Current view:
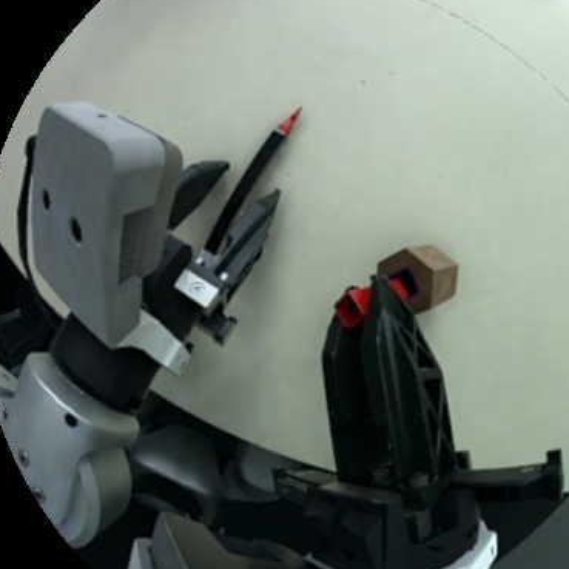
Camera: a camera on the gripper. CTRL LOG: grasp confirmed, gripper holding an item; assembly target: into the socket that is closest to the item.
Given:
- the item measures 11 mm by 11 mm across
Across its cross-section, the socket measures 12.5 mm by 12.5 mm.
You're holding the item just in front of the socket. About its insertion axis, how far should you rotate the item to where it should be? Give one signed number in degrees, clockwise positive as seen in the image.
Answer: +11°
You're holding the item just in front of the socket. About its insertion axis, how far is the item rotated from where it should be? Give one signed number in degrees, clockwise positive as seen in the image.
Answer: -11°
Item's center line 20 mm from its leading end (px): (371, 301)
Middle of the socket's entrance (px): (402, 285)
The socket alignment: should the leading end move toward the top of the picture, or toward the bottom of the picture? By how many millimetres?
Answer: 2.6 mm up
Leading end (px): (396, 292)
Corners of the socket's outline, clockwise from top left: (388, 277), (408, 268), (418, 292), (397, 301)
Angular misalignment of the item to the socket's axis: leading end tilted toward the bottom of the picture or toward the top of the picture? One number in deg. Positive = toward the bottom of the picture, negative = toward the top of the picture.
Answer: -1
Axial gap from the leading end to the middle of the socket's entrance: 7.2 mm
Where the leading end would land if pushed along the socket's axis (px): (404, 290)
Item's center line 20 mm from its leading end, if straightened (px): (371, 301)
